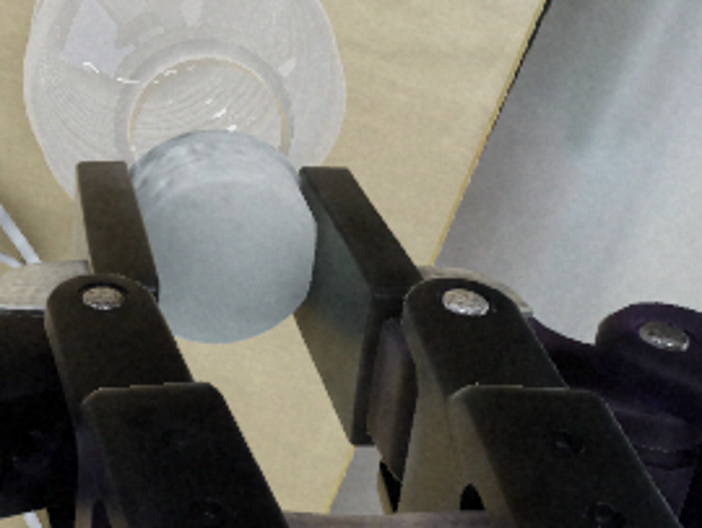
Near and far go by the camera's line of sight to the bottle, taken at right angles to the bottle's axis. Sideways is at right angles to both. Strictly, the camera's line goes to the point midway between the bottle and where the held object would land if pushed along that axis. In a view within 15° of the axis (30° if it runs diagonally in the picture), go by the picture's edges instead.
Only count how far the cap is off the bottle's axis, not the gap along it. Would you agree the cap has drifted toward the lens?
No

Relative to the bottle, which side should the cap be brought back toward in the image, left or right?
Right

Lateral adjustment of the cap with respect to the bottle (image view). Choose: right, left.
Right

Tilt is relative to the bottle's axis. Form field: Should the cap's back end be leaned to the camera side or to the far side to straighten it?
The back end should be leaned 9.5° to the camera side.

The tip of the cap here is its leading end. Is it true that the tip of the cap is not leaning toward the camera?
No

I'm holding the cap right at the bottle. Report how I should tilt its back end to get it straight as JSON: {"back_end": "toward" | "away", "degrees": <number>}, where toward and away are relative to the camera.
{"back_end": "toward", "degrees": 9.5}
